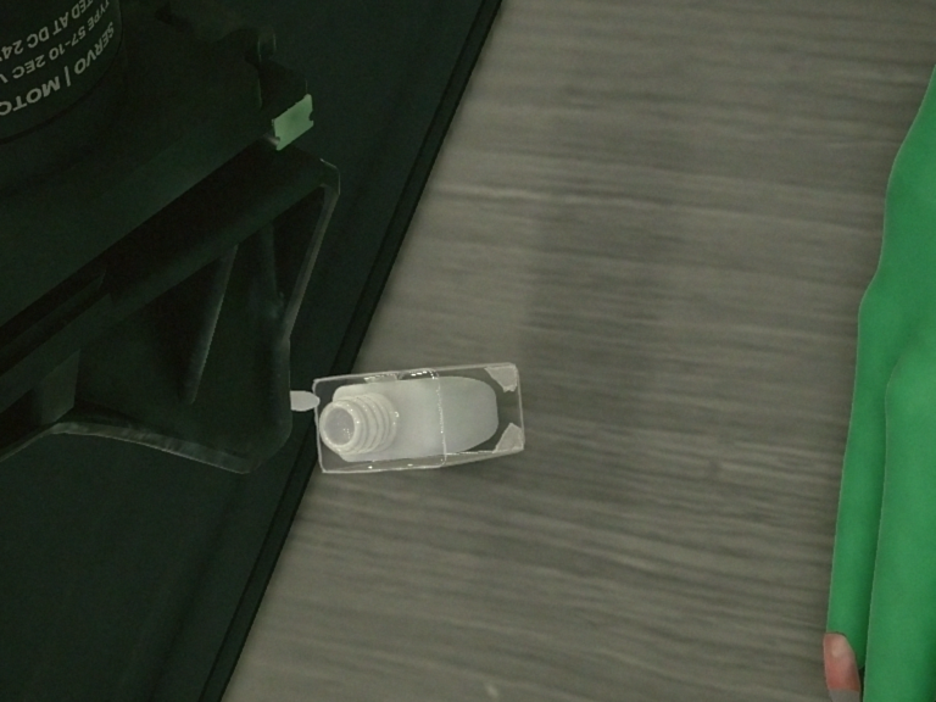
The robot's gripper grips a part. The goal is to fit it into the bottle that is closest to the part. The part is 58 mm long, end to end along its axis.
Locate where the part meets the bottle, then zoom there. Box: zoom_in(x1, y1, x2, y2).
zoom_in(260, 350, 390, 480)
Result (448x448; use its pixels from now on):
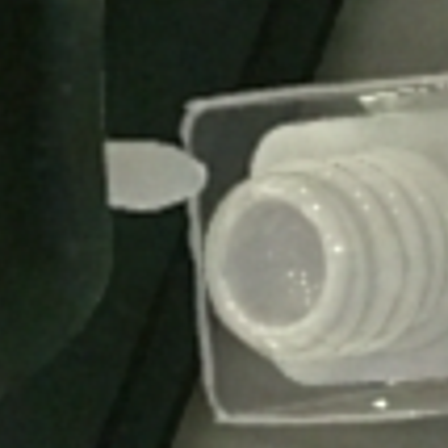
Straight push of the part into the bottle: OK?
No. Swing the part's tail end 6° down in the image, pivoting on its leading end. Shift the part 5.5 mm down in the image and 4.7 mm towards the camera. Then guide it straight in.
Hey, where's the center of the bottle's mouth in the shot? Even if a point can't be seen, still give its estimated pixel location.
[272, 264]
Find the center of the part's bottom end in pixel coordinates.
[189, 179]
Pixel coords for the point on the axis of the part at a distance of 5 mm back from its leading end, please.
[139, 175]
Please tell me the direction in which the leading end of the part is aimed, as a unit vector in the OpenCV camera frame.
[0.54, 0.05, 0.84]
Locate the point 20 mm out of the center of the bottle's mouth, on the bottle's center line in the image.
[61, 290]
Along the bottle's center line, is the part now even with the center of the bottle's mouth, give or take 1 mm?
Yes
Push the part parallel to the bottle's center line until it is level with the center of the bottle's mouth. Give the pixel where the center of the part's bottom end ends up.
[195, 178]
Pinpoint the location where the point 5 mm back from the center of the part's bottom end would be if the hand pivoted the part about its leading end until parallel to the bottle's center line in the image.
[138, 184]
